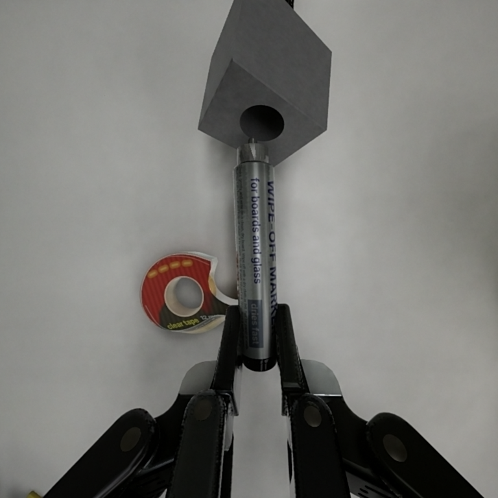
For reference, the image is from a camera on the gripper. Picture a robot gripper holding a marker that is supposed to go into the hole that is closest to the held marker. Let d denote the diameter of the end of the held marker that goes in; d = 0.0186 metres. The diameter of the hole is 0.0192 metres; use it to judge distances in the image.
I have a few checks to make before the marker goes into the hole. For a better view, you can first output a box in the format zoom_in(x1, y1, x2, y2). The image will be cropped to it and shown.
zoom_in(120, 40, 390, 310)
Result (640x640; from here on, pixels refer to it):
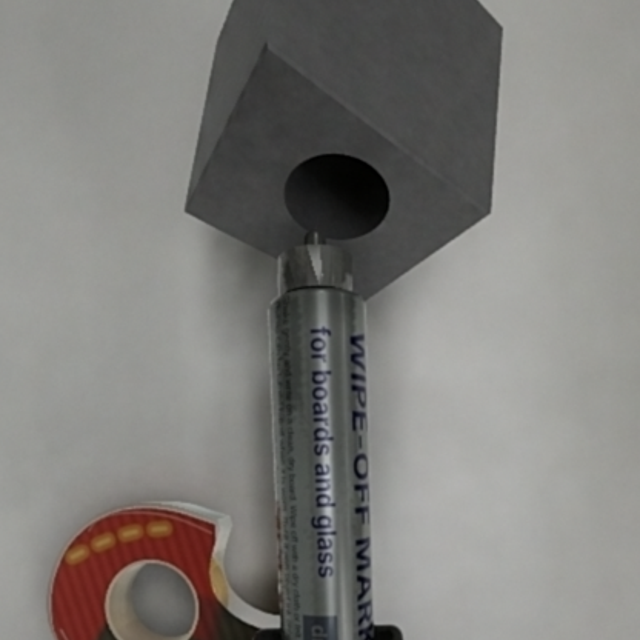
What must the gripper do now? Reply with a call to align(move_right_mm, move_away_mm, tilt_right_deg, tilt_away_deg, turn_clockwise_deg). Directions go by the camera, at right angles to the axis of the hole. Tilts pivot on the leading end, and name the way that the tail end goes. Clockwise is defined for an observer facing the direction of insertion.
align(3.3, -3.9, -10, -13, 0)
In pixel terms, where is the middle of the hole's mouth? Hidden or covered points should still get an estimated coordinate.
(336, 201)
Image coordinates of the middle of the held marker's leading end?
(314, 229)
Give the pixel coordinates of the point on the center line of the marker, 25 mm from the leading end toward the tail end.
(319, 364)
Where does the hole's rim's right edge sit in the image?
(388, 209)
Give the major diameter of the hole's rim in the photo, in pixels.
106
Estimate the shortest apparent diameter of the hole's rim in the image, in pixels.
85
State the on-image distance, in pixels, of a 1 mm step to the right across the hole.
5.5
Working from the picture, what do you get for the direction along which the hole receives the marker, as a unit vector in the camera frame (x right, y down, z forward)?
[0.12, -0.98, 0.17]
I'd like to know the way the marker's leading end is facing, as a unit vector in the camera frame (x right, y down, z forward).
[-0.04, -1.00, -0.07]
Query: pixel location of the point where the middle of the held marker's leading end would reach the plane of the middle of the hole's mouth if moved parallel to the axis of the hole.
(316, 214)
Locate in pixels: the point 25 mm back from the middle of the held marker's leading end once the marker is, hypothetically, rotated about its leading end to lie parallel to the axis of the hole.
(297, 352)
